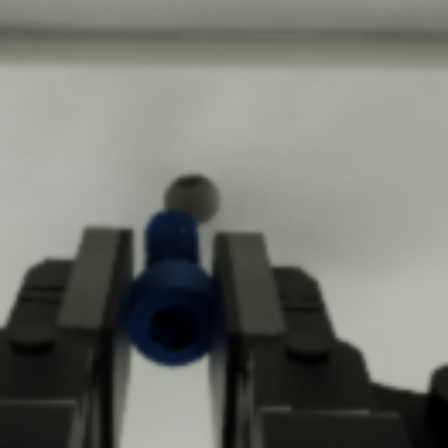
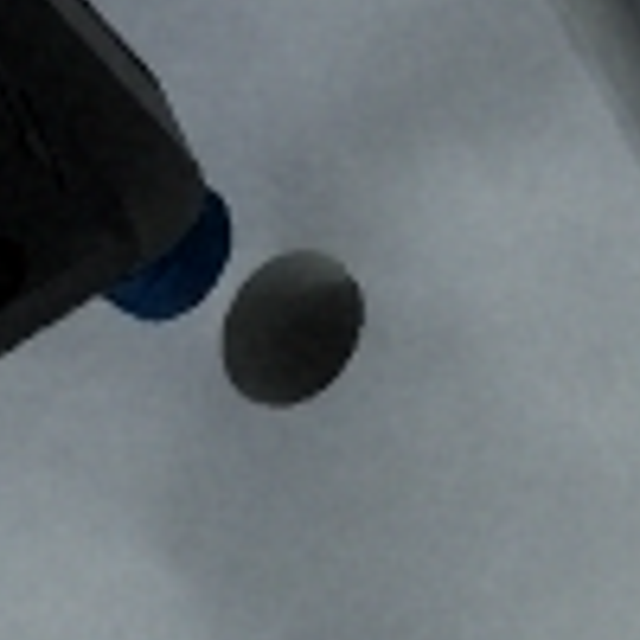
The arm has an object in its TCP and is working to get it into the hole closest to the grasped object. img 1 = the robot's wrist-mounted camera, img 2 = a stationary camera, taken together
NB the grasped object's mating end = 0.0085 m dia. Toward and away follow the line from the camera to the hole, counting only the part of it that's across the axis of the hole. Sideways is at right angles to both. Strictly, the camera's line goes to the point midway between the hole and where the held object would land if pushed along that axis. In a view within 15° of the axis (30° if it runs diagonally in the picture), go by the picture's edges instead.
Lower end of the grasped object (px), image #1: [171, 231]
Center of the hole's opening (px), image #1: [192, 201]
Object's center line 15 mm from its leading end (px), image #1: [172, 278]
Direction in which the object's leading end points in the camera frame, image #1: [-0.03, -0.52, 0.85]
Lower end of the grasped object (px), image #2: [173, 254]
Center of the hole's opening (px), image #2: [290, 327]
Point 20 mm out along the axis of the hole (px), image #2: [88, 206]
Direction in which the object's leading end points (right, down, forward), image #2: [0.46, 0.38, 0.80]
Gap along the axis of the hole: 0.69 cm
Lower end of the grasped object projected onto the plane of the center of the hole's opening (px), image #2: [241, 294]
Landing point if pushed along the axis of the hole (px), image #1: [168, 210]

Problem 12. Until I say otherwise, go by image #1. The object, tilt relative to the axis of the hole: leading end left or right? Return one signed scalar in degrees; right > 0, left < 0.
3

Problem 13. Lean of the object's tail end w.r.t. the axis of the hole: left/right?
Left

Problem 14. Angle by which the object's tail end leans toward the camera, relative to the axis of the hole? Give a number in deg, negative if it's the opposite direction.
3

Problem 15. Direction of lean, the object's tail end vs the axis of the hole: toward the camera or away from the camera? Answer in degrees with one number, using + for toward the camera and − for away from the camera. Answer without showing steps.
3

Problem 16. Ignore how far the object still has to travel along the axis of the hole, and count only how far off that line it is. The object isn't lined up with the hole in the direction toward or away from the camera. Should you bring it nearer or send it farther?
Nearer

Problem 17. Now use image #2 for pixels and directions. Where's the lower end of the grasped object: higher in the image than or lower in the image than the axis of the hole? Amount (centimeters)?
Higher, 0.01 cm

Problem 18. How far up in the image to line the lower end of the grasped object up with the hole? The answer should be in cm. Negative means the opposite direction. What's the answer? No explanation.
-0.01
